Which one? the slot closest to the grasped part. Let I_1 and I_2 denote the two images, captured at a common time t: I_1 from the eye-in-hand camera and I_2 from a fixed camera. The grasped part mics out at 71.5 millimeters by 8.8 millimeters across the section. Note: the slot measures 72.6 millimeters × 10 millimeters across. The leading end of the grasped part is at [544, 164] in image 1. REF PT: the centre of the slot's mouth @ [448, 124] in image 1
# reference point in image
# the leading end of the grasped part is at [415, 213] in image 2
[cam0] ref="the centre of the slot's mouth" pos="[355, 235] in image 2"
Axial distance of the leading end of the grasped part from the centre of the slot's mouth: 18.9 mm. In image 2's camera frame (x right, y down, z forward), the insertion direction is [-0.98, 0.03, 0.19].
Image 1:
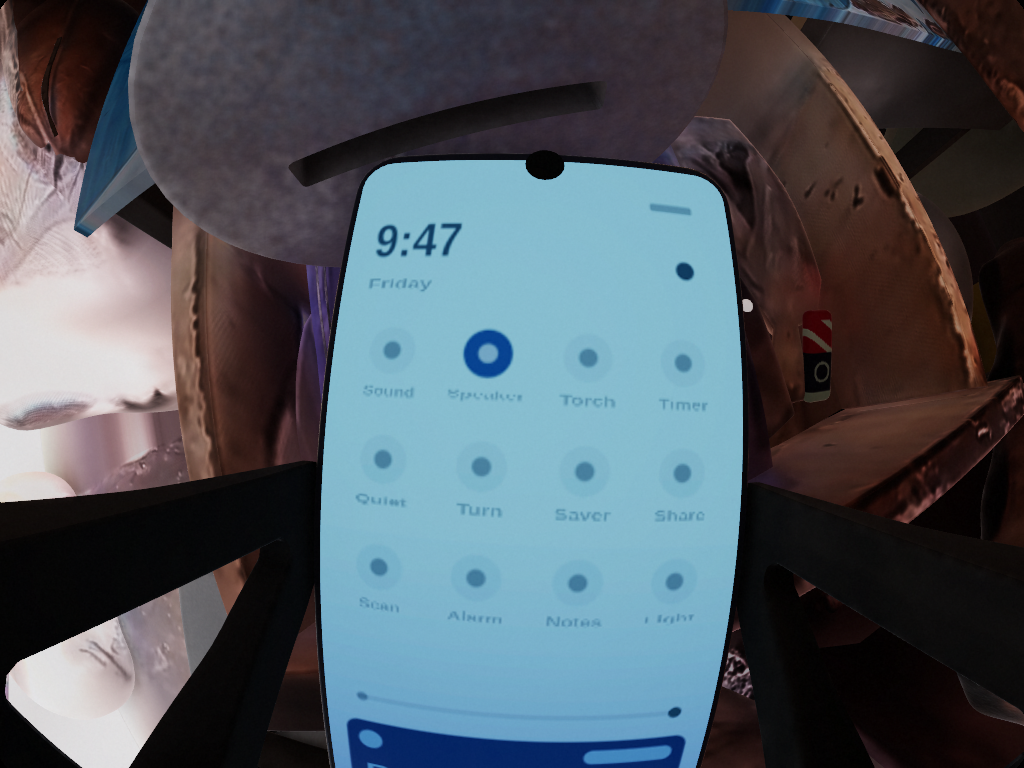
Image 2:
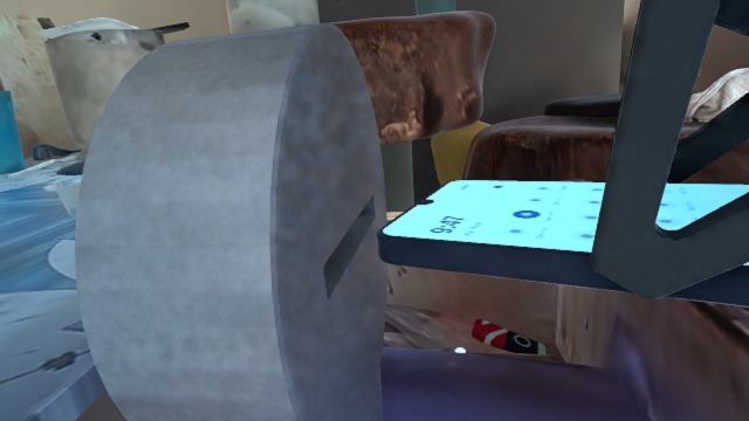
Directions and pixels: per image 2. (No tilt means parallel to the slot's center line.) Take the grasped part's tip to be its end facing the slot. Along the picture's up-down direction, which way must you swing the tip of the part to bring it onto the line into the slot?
Downward
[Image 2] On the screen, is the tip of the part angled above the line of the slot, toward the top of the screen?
Yes
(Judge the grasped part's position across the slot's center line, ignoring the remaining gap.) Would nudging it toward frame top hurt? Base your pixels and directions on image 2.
Yes
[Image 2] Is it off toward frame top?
Yes
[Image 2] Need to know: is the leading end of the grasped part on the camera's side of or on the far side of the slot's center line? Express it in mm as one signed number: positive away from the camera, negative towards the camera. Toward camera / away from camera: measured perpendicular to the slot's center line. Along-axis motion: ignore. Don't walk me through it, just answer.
14
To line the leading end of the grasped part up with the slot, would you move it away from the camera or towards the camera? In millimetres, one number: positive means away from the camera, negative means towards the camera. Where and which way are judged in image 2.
-14
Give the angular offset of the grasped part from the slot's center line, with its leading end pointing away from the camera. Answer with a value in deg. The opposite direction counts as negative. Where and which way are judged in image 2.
18
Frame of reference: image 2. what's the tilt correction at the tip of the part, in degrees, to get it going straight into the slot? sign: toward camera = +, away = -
+18°
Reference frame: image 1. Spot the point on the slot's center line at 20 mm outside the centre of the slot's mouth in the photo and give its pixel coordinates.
[468, 193]
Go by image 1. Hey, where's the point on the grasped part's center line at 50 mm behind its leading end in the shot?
[535, 424]
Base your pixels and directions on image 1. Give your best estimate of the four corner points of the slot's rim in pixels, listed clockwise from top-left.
[285, 164], [608, 79], [602, 108], [304, 188]
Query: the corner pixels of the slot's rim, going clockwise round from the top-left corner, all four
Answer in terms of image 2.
[373, 194], [375, 217], [327, 301], [322, 266]
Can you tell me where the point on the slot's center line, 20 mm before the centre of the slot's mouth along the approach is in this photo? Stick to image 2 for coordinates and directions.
[415, 234]
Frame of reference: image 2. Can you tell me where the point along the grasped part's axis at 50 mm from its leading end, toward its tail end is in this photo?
[566, 221]
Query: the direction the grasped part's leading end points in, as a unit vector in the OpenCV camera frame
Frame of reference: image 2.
[-0.88, -0.05, 0.48]
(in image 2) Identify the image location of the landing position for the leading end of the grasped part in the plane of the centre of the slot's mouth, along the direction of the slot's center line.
[364, 215]
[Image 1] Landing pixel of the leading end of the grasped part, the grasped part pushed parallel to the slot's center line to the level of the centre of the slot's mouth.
[518, 101]
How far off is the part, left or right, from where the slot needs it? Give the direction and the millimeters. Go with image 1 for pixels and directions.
16 mm right
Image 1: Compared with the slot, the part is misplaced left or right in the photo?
Right
